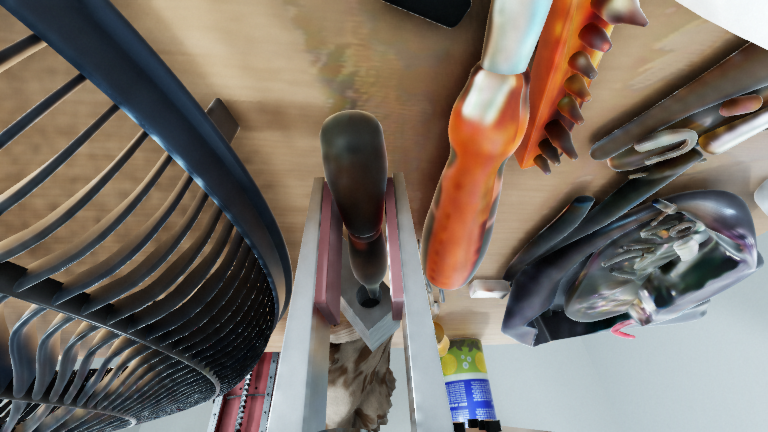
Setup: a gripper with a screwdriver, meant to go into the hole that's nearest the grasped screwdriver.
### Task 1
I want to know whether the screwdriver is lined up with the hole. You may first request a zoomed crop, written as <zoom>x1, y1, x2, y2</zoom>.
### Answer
<zoom>330, 230, 430, 330</zoom>
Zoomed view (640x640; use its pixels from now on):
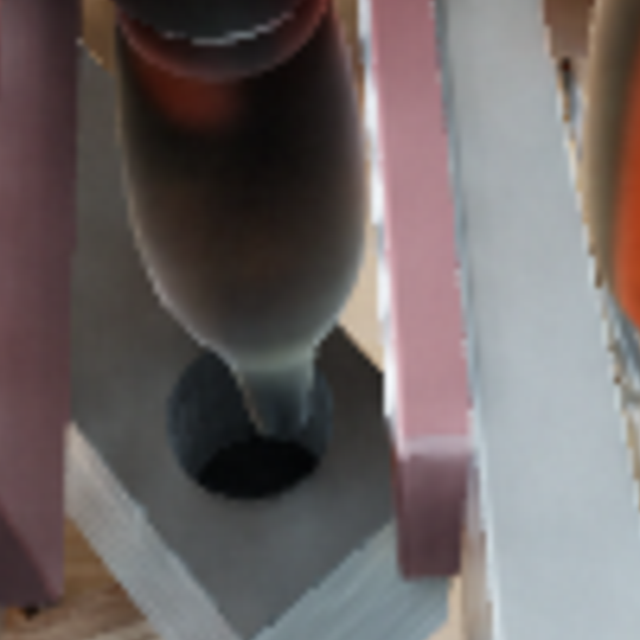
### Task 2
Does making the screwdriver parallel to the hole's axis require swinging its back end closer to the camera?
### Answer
Yes
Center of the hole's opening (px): (250, 417)
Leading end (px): (280, 418)
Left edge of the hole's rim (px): (166, 428)
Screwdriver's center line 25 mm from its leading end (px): (260, 266)
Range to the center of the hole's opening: 16.1 cm
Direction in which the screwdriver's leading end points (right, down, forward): [0.03, 0.66, 0.75]
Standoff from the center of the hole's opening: 0.1 mm
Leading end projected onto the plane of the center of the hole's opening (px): (280, 419)
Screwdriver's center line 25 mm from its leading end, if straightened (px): (266, 284)
